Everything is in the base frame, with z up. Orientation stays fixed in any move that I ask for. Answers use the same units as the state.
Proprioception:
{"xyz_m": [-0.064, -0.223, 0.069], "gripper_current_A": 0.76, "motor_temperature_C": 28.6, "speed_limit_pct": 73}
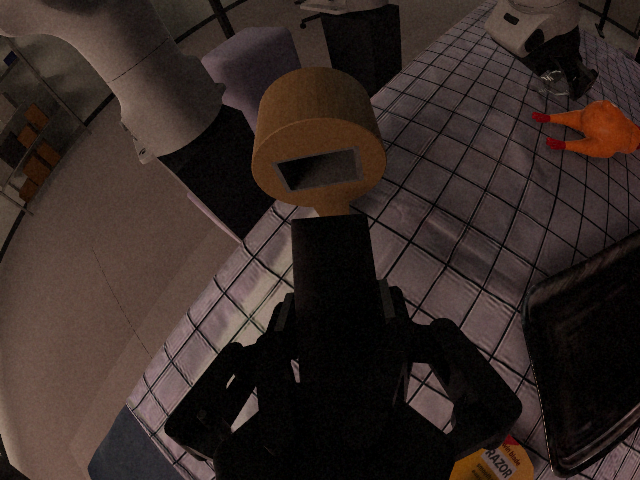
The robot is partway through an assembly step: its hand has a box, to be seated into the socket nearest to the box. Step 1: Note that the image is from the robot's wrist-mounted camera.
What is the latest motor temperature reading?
28.6 C
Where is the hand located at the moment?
[-0.064, -0.223, 0.069]
